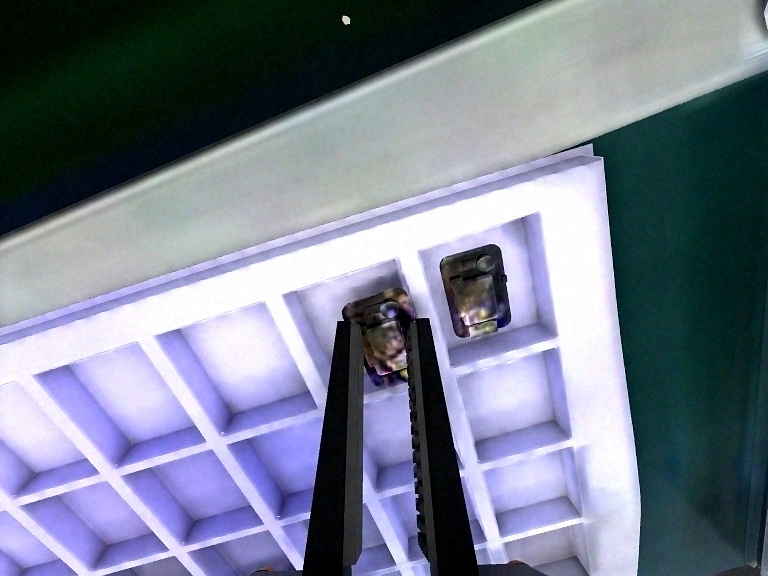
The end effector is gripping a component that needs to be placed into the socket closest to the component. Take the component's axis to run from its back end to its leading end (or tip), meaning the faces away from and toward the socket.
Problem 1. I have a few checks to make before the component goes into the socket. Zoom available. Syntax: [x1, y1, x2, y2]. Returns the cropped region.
[190, 180, 530, 520]
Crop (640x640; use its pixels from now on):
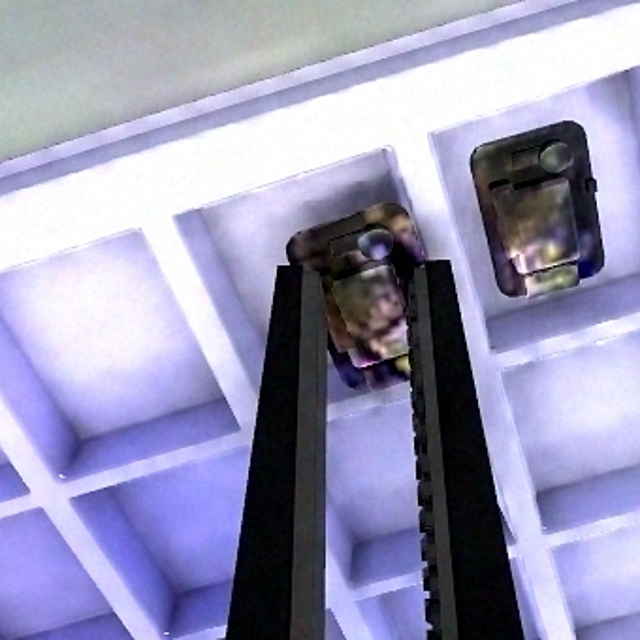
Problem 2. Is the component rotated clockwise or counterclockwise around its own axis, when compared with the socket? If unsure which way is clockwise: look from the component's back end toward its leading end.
counterclockwise
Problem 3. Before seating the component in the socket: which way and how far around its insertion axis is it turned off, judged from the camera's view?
counterclockwise 1.7°
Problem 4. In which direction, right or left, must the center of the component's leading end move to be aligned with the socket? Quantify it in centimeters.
left, 1.02 cm
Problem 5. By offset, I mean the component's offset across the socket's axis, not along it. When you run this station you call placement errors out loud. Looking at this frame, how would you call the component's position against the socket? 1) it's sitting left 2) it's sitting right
2
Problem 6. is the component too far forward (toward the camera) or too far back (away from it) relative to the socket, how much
too far forward, 0.7 mm
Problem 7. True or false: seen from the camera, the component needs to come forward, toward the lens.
False
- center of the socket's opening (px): (325,295)
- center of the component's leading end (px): (373,298)
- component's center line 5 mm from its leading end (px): (374,310)
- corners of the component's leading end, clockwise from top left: (279,237), (402,195), (459,354), (347,390)
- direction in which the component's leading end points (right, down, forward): [-0.04, -0.34, 0.94]
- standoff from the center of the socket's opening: 0.40 cm
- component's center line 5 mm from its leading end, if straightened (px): (375,311)
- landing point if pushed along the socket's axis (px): (372,289)
